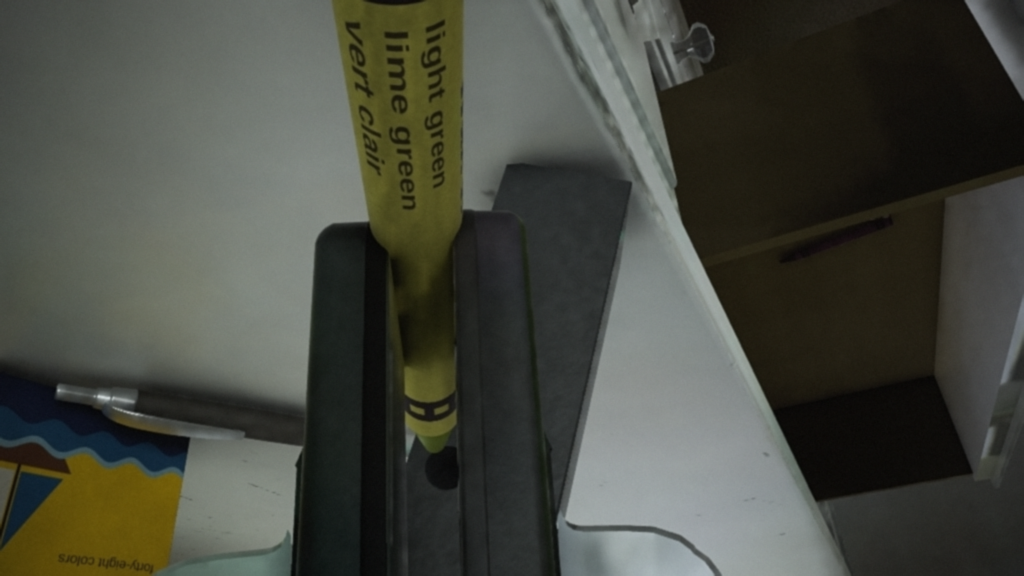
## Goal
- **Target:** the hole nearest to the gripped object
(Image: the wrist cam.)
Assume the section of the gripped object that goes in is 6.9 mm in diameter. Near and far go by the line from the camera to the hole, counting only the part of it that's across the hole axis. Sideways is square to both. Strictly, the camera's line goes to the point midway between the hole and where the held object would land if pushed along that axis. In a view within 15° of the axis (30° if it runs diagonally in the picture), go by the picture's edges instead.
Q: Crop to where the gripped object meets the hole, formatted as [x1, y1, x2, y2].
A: [320, 330, 560, 570]
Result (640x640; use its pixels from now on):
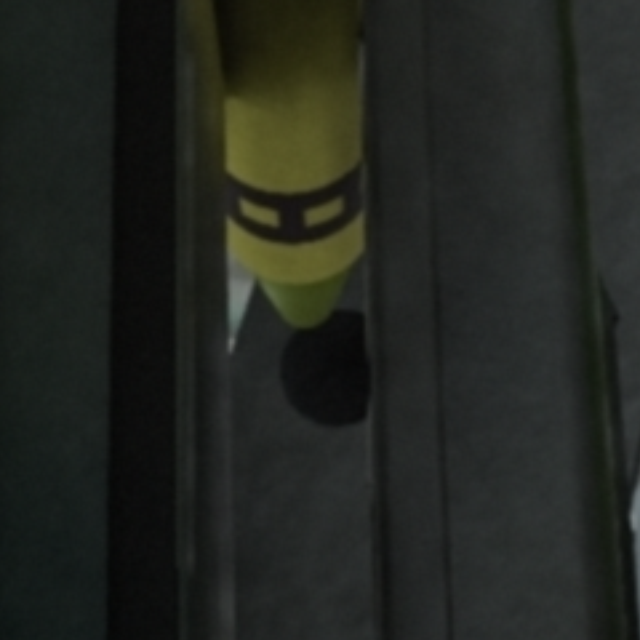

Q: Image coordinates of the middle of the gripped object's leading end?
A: (306, 304)

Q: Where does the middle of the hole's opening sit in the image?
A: (339, 367)

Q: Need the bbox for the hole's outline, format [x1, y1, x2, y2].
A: [280, 309, 398, 426]

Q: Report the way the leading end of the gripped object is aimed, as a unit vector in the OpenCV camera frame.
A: [-0.06, 0.53, 0.85]

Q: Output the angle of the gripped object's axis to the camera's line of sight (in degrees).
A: 20 degrees

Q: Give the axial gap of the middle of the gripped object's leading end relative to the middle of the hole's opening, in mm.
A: 22.1 mm

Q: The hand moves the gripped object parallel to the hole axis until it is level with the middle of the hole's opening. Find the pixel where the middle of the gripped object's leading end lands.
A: (352, 417)

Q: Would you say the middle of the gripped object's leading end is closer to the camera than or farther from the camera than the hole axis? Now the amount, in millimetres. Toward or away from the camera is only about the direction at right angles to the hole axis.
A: Closer, 3.5 mm

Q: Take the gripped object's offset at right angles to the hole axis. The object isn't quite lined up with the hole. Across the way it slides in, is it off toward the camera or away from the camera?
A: toward

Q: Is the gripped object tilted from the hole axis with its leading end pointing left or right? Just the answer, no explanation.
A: Left
